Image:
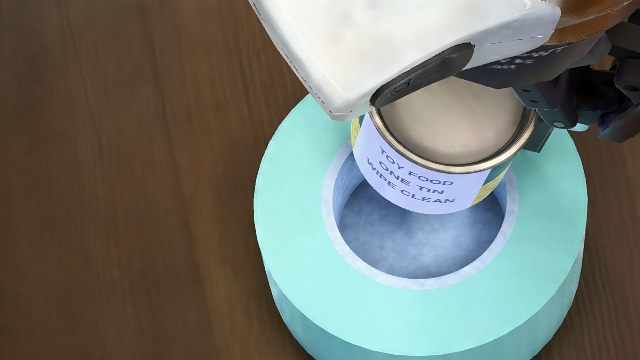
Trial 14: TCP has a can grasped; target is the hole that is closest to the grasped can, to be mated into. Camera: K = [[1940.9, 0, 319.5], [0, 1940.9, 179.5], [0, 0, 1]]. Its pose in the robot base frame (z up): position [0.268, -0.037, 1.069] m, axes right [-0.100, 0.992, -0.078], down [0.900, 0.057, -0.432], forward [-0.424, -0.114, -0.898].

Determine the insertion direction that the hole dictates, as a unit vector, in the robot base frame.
[0.00, 0.00, -1.00]
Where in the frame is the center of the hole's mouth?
(419, 198)
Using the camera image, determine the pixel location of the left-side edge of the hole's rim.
(332, 204)
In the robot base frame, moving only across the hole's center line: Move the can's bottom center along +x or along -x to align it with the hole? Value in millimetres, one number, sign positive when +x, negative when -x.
23
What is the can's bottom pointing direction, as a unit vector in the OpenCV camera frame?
[-0.09, 0.30, 0.95]
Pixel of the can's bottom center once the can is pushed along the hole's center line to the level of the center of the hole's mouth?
(432, 145)
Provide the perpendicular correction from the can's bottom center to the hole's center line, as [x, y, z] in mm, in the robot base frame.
[23.2, -3.2, 0.0]
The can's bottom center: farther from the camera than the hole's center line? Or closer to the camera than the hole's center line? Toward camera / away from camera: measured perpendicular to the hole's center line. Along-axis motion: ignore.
farther
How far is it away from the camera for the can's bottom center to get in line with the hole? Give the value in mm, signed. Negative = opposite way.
-22
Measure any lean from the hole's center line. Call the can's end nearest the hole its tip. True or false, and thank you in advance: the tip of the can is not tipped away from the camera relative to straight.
False
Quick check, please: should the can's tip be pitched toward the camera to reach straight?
Yes
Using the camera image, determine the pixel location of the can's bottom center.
(431, 136)
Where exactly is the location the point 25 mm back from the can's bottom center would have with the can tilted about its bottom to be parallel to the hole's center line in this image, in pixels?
(429, 106)
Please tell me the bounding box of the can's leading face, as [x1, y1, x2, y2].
[350, 60, 512, 214]
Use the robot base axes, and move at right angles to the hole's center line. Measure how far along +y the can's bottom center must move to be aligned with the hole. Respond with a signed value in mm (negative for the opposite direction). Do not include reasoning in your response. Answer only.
-3
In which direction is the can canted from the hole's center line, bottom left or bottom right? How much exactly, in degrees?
9.4 degrees left
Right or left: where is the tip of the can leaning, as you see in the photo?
left
